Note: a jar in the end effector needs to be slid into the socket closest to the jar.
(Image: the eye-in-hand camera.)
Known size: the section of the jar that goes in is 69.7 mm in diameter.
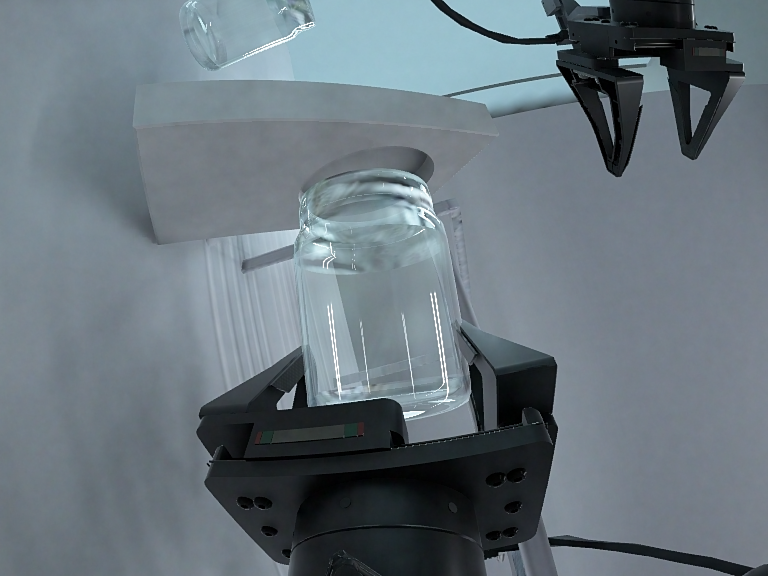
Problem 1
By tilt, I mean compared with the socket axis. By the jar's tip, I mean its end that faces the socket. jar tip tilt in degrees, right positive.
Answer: 7.1
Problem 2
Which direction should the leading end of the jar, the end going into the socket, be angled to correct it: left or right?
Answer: left
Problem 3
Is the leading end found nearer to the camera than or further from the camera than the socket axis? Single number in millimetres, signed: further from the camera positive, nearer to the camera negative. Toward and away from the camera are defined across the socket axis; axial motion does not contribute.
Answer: 7.4
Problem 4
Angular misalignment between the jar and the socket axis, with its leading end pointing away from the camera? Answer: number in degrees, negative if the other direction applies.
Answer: 1.1
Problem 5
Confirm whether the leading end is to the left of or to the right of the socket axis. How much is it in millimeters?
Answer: Left, 3.6 mm
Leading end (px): (364,199)
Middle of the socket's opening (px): (367,185)
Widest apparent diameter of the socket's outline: 139 px
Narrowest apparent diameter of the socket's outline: 62 px
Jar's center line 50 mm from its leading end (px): (376,291)
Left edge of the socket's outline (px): (301,204)
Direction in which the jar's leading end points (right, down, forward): [-0.13, -0.97, 0.21]
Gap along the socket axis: 4.0 mm
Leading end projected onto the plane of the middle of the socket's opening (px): (362,193)
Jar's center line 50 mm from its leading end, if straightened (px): (388,289)
